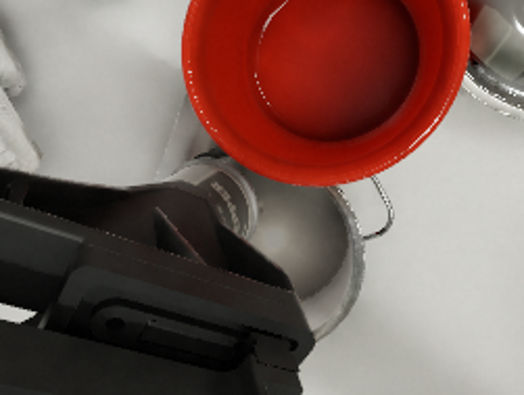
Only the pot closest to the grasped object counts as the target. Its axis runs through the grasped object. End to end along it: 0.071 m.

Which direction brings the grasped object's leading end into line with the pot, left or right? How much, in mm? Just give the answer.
17.0 mm right
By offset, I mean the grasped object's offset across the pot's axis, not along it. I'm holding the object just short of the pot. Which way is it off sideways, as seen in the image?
Left.
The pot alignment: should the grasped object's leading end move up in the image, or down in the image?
down
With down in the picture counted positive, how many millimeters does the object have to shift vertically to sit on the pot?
20.1 mm
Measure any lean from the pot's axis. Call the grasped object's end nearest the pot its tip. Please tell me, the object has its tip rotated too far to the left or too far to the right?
Too far to the right.
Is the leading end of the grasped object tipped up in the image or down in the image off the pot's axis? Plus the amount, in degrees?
2 deg up
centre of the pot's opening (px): (249, 251)
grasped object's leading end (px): (210, 207)
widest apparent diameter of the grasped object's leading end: 103 px
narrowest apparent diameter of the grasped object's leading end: 90 px
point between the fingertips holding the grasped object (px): (165, 231)
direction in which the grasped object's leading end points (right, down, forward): [0.42, -0.18, 0.89]
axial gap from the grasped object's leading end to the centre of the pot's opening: 4.9 mm
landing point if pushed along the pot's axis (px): (213, 204)
